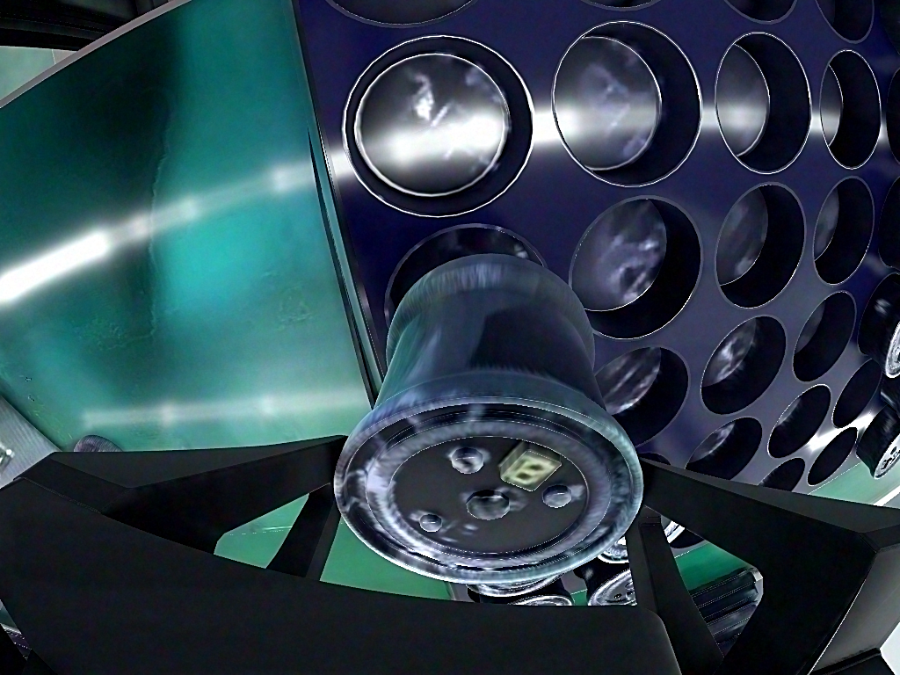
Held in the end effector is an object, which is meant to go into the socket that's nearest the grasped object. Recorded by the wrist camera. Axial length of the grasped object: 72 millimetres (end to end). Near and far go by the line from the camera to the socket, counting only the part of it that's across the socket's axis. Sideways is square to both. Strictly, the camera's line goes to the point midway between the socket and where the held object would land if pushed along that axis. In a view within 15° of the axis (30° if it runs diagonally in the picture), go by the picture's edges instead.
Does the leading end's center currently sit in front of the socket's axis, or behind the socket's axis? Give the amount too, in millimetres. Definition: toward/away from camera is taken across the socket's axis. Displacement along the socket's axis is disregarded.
In front, 3 mm
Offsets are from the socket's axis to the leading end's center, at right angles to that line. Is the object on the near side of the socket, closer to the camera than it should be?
Yes
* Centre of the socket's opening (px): (471, 305)
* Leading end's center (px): (490, 346)
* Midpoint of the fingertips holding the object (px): (489, 472)
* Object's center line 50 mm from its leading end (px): (489, 448)
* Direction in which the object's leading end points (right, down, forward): [0.08, -0.52, 0.85]
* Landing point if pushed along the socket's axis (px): (470, 297)
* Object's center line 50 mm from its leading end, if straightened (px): (527, 437)
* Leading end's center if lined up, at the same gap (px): (491, 355)
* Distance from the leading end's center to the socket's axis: 4 mm
